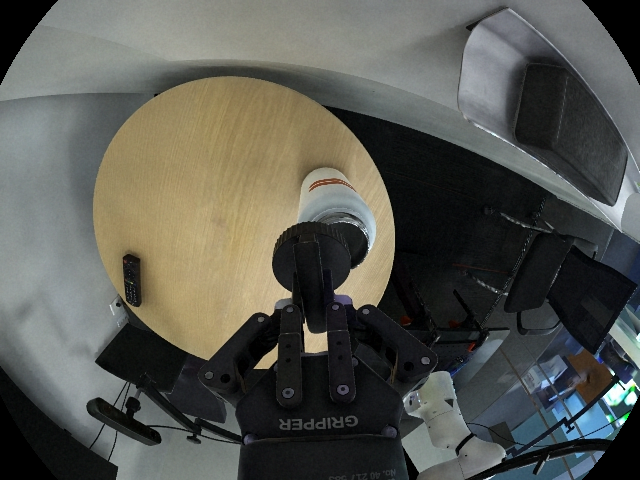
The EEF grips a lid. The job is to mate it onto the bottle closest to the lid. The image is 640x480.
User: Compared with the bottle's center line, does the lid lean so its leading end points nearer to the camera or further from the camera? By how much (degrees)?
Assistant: Nearer, 6°
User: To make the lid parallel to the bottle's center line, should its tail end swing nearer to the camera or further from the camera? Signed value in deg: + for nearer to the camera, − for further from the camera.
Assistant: +6
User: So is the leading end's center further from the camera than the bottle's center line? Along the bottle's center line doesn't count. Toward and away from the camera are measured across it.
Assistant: No
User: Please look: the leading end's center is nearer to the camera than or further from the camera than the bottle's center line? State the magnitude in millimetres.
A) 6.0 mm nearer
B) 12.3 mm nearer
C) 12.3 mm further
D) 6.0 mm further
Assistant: A
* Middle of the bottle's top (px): (340,248)
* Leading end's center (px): (311,254)
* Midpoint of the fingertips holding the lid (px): (312,279)
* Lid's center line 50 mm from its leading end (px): (312,291)
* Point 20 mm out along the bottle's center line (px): (343,258)
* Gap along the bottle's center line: 15.0 mm
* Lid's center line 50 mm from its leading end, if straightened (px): (312,286)
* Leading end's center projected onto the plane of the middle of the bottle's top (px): (311,247)
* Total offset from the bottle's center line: 29.2 mm
